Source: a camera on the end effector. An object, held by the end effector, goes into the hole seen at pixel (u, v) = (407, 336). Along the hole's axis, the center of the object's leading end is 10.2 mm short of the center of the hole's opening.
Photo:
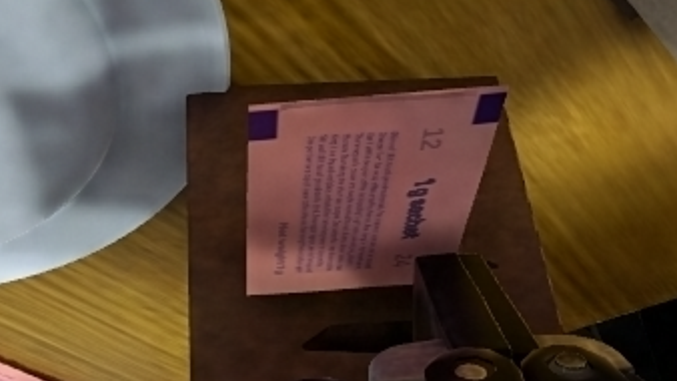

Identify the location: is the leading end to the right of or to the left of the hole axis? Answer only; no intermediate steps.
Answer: Left
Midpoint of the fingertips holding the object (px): [444, 302]
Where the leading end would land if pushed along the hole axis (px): [343, 315]
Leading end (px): [348, 288]
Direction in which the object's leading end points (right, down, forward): [-0.03, 0.53, 0.85]
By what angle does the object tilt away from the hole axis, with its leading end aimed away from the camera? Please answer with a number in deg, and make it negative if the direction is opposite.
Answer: 5
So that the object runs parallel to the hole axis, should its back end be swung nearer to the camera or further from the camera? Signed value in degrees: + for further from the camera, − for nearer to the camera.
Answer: 5
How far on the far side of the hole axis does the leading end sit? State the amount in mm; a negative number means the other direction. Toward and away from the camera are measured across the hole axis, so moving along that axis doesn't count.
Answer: 1.1
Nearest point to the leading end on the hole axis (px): [415, 310]
